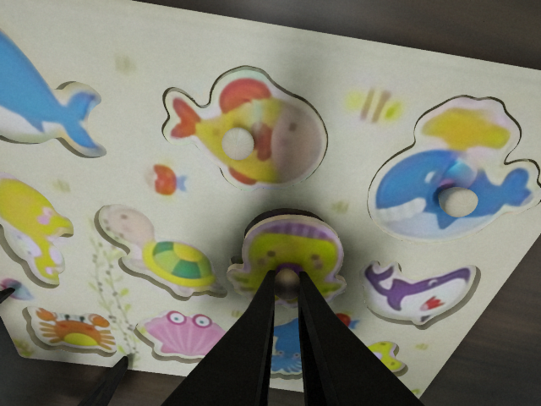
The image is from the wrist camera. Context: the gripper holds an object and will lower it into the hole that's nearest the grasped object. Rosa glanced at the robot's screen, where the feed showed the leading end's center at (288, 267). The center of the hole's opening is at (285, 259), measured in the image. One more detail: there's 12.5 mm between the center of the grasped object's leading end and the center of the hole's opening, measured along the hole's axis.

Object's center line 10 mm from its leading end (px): (289, 283)
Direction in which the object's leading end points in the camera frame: [0.04, -0.47, 0.88]
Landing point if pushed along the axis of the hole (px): (287, 251)
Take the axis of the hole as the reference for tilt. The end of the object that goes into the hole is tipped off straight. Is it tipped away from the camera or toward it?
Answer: toward
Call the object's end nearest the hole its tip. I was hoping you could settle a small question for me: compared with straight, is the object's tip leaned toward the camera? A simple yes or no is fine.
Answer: Yes
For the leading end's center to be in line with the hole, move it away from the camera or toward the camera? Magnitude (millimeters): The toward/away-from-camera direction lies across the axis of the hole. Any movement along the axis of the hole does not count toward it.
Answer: Away, 4.9 mm
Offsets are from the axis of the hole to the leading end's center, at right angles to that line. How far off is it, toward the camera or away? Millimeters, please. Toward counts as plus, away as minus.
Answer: +4.9 mm
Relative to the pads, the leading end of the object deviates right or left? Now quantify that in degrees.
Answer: 0°
